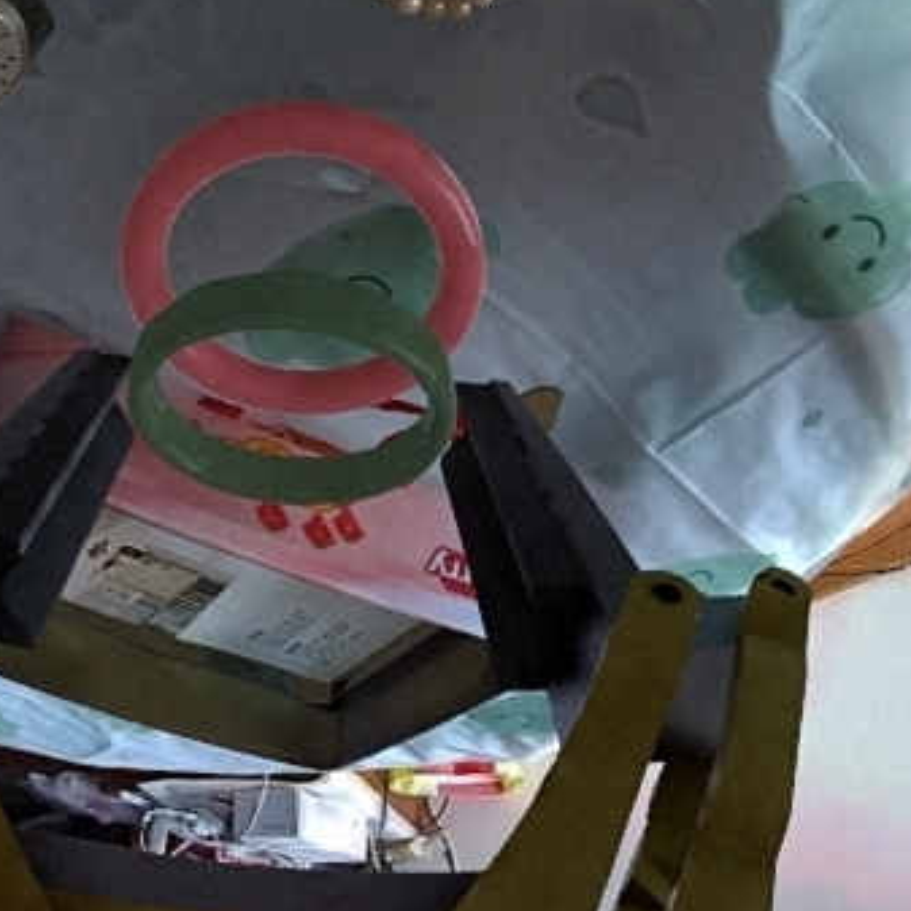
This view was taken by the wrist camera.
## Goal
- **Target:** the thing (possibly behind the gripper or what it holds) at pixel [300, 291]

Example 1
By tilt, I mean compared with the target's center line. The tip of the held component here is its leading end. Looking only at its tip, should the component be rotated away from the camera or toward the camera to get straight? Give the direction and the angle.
Away from the camera, 10°

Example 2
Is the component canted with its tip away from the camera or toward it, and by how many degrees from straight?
Tip toward the camera, 10°

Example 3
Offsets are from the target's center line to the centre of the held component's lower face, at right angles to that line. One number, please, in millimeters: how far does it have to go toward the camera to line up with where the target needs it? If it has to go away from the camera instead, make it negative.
+10.5 mm
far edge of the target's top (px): (288, 418)
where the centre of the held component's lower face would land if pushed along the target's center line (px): (298, 328)

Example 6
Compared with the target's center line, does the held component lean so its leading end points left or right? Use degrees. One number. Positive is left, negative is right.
-1
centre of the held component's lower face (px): (293, 381)
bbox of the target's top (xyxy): [122, 124, 481, 417]
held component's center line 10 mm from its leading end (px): (289, 419)
